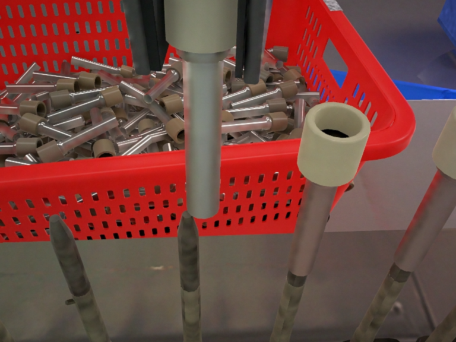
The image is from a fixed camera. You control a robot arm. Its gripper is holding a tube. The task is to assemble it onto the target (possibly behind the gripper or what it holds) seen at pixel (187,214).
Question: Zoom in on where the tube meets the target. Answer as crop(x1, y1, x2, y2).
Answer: crop(160, 150, 280, 270)
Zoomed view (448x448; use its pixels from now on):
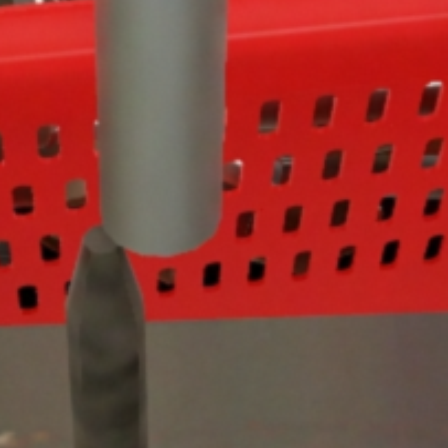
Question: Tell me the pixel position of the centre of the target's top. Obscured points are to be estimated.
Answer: [102, 238]
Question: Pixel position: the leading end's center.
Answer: [160, 214]
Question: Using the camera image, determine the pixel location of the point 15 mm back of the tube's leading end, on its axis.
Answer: [160, 97]
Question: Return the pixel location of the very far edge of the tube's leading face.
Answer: [158, 173]
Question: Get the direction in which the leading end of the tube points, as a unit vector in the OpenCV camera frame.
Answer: [-0.03, 0.79, 0.62]
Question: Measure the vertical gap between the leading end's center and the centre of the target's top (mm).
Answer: 9.7
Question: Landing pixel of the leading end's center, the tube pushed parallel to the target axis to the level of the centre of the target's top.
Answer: [161, 274]
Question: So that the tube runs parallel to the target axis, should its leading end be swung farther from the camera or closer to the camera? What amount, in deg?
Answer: 8° farther
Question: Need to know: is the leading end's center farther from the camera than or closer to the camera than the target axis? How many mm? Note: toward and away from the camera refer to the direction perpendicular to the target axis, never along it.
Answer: 4.9 mm closer
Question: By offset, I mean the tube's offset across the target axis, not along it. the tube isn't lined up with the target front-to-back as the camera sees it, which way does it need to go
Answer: back, away from the camera
